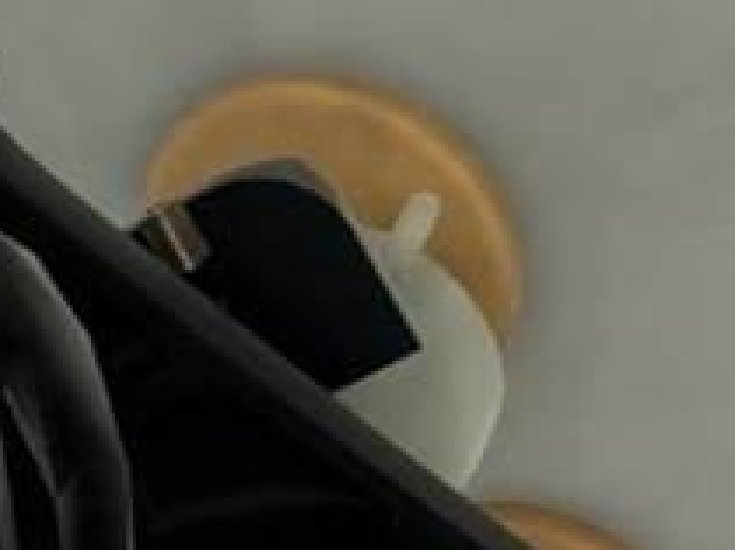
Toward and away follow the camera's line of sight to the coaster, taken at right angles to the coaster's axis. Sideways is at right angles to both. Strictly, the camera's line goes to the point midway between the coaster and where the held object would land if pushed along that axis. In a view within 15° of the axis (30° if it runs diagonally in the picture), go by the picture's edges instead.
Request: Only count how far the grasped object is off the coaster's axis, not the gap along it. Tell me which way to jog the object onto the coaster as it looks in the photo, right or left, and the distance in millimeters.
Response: Left, 13 millimeters
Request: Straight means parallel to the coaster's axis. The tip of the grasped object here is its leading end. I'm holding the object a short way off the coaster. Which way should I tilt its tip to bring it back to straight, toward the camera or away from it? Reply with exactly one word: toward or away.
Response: toward
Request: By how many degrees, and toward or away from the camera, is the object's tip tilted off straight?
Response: 2 degrees, away from the camera.
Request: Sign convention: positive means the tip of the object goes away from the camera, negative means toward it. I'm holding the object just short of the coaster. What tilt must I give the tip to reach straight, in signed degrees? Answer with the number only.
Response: -2
